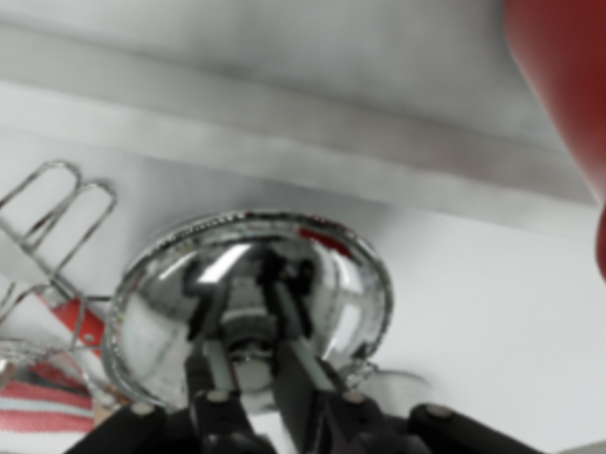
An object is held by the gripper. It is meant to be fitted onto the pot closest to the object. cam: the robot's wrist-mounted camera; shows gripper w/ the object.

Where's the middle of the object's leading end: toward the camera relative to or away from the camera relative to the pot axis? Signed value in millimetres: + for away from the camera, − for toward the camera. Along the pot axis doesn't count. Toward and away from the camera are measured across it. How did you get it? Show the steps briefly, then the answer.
Leading end at (245, 331), pot at (225, 361)
Gap along the axis ≈ 8.1 mm
Pushed straight on, it lands at (243, 312)
Its miss has a component of 46.0 px toward the camera
Scale that way ≈ 1.59 px/mm
Offset = 46.0 / 1.59 = 28.9 mm
Final answer: -28.9
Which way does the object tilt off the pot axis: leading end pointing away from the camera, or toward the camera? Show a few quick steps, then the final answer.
If it were straight, the object would be seen about 53° from end-on
It's seen about 46° from end-on
Its back end leans 53 - 46 = 7° toward the camera, so its leading end points away from the camera
Final answer: away
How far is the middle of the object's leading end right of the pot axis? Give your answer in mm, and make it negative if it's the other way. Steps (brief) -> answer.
Leading end at (245, 331), pot at (225, 361)
Gap along the axis ≈ 8.1 mm
Pushed straight on, it lands at (243, 312)
Its miss has a component of 22.3 px right
Scale that way ≈ 2.71 px/mm
Offset = 22.3 / 2.71 = 8.2 mm
Final answer: 8.2
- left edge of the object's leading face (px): (110, 348)
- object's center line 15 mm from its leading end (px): (250, 364)
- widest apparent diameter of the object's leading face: 289 px
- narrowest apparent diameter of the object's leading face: 203 px
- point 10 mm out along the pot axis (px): (227, 382)
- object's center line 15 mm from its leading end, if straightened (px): (249, 368)
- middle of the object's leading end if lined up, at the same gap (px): (227, 378)
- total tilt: 7 deg
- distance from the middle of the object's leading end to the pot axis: 30.0 mm
